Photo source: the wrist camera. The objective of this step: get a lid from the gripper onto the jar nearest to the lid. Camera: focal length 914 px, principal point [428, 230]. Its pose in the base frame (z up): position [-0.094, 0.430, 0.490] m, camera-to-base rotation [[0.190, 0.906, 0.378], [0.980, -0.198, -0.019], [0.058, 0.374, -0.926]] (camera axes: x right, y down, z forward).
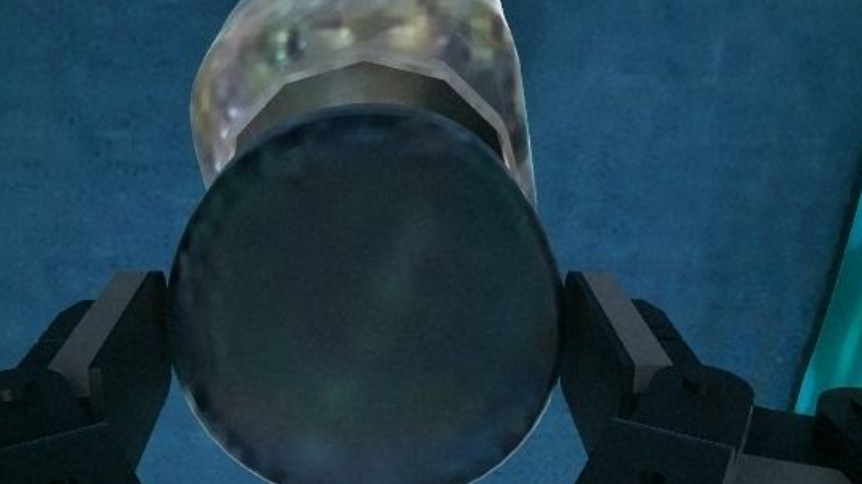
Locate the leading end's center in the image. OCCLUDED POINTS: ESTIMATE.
[372, 295]

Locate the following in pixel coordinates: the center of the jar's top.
[369, 210]

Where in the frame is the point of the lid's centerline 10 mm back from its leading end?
[372, 317]

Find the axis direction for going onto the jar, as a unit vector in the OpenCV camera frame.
[-0.06, -0.37, 0.93]

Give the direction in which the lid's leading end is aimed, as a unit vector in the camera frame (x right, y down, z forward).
[-0.06, -0.29, 0.95]

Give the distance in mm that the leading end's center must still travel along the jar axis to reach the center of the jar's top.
23.9 mm

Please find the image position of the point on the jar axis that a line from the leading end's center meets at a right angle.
[369, 260]

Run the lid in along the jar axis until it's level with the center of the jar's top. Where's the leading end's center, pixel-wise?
[372, 242]

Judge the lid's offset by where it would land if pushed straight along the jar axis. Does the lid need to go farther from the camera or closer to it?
Closer to the camera, by 6.7 mm.

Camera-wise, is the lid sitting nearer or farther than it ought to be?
farther

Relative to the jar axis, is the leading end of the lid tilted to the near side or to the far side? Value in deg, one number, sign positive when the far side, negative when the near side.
4.9

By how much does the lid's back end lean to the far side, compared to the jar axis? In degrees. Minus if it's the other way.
-4.9

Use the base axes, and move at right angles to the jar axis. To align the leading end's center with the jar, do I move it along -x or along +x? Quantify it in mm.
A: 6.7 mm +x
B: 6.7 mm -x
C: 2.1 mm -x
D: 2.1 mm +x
B

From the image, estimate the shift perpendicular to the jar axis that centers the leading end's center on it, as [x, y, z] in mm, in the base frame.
[-6.7, 1.0, 0.0]

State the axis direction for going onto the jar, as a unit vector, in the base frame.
[0.00, 0.00, -1.00]
